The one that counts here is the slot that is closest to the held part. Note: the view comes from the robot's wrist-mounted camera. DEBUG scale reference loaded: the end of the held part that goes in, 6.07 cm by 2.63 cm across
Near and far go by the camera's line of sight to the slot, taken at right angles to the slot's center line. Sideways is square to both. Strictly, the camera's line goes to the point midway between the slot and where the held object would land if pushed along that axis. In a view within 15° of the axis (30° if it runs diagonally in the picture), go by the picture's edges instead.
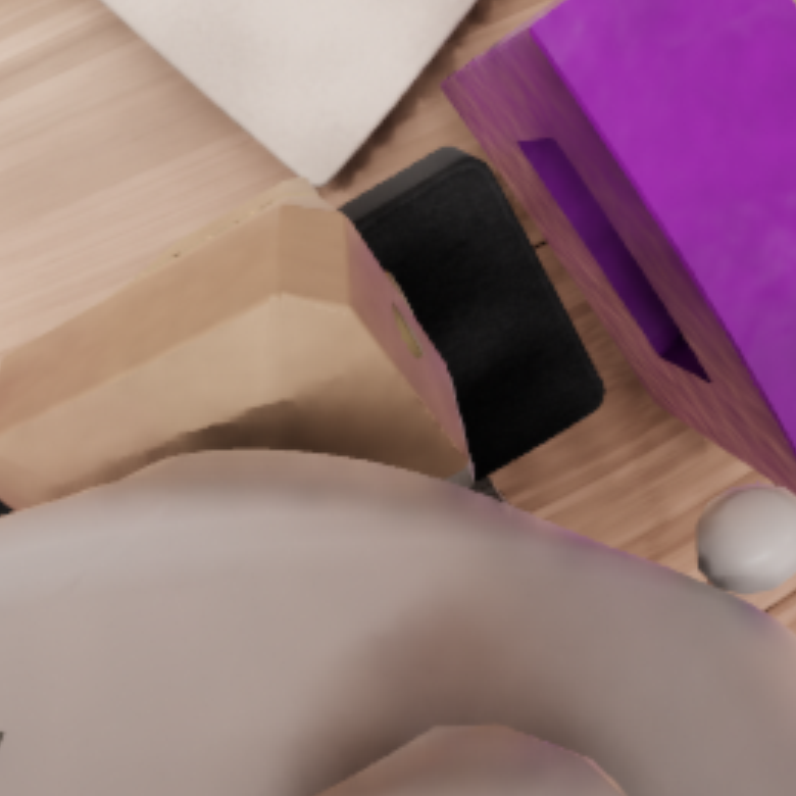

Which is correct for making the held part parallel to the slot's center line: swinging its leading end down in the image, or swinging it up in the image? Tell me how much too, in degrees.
Up, 5.5 degrees

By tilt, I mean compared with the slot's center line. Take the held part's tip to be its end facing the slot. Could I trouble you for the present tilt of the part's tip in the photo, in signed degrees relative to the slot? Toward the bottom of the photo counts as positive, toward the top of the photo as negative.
+5.5°

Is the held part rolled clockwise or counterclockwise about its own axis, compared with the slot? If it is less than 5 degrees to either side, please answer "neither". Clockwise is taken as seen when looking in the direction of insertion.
Clockwise

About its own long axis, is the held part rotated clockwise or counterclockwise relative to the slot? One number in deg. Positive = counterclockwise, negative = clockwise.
-6.3

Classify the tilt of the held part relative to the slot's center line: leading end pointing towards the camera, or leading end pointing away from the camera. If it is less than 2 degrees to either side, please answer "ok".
ok

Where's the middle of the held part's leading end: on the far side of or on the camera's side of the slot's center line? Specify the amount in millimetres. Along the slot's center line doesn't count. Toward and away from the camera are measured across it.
Unclear from this view: probably between 5 mm to the camera's side and 6 mm to the far side. A closer look or another angle would help.

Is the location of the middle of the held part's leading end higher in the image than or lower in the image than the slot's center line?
Higher

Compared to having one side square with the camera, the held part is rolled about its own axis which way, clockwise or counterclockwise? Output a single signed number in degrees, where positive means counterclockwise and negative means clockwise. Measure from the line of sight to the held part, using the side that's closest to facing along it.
-21.6
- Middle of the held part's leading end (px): (535, 266)
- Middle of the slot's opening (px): (614, 260)
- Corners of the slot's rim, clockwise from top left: (515, 141), (553, 137), (714, 385), (657, 355)
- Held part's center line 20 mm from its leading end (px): (452, 317)
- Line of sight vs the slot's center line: 76.3 degrees
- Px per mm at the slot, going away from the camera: 1.1
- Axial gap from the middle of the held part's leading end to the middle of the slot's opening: 14 mm
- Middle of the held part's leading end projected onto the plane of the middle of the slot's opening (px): (586, 227)
